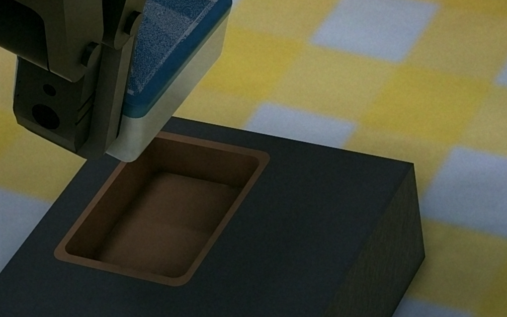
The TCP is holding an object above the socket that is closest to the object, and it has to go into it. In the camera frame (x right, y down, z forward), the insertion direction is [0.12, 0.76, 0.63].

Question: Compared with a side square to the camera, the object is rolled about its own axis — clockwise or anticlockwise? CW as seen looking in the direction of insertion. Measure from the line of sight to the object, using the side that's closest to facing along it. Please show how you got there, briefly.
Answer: Across its bottom, its midline runs from [59, 52] to [178, 111]
Square to the camera, that would run from [50, 71] to [186, 92]
So it's rolled about 24° clockwise
=> Clockwise
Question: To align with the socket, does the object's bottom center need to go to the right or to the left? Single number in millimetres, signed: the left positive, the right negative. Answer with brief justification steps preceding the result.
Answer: Bottom at [118, 81], socket at [163, 204]
Gap along the axis ≈ 39.0 mm
Pushed straight in, it lands at [149, 212]
Its miss has a component of 15.5 px to the left
Scale that way ≈ 4.3 px/mm
Offset = 15.5 / 4.3 = 3.6 mm
=> -3.6
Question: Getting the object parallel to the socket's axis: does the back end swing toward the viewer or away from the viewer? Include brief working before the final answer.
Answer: Bottom at [118, 81]
10 mm back along its center line: [123, 50]
If it were straight, that would be at [110, 46]
The difference has a component of 5.0 px toward the viewer
At about 2.69 px/mm, that's 5.0 / 2.69 = 1.9 mm
Its back end leans asin(1.9 / 10) = 11° that way, so its bottom points away from the viewer
=> Away
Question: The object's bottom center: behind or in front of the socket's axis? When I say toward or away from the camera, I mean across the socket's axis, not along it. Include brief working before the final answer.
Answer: Bottom at [118, 81], socket at [163, 204]
Gap along the axis ≈ 39.0 mm
Pushed straight in, it lands at [149, 212]
Its miss has a component of 4.8 px toward the viewer
Scale that way ≈ 2.78 px/mm
Offset = 4.8 / 2.78 = 1.7 mm
=> In front
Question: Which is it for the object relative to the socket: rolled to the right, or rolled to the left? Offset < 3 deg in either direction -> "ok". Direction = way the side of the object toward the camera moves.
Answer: ok
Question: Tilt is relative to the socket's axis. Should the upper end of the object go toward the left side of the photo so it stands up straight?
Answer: Yes
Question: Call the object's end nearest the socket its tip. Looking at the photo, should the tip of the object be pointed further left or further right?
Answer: It should be pointed further right.
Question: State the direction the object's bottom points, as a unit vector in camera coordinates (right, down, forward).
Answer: [-0.18, 0.67, 0.72]
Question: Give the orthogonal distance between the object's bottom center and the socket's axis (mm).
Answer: 4.0 mm
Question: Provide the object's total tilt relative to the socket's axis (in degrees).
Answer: 19 deg
